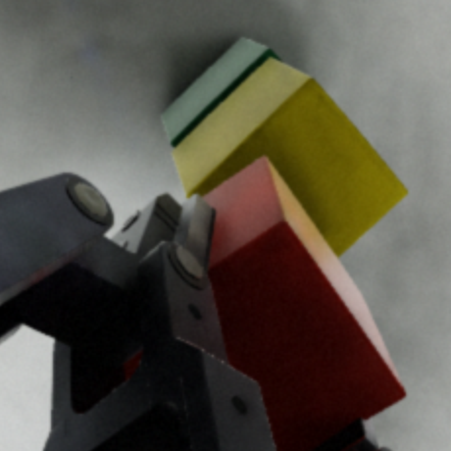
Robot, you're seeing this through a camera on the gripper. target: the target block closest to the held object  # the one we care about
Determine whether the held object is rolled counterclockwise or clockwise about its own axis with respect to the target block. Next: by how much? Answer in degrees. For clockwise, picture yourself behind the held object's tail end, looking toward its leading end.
Clockwise, 8°

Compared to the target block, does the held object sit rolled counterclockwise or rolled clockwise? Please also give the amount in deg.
Clockwise, 8°

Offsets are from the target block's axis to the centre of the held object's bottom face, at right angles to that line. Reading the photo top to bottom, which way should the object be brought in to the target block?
Toward the top

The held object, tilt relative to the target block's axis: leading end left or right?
Right

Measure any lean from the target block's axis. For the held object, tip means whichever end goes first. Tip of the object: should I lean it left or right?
Left.

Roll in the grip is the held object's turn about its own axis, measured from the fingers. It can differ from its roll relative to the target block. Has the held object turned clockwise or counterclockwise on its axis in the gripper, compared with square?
Clockwise

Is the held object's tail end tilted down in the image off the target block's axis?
No

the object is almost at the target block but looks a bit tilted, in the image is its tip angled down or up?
its tip is angled down.
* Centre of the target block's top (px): (304, 194)
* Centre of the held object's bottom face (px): (240, 276)
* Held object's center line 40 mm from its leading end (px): (247, 356)
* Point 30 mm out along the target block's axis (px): (338, 233)
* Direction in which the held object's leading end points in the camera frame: [-0.04, -0.44, 0.90]
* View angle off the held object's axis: 25°
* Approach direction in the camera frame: [-0.20, -0.46, 0.87]
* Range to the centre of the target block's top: 18.0 cm
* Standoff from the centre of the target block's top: 16 mm
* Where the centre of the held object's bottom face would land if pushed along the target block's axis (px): (229, 251)
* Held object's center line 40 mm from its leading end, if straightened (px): (276, 359)
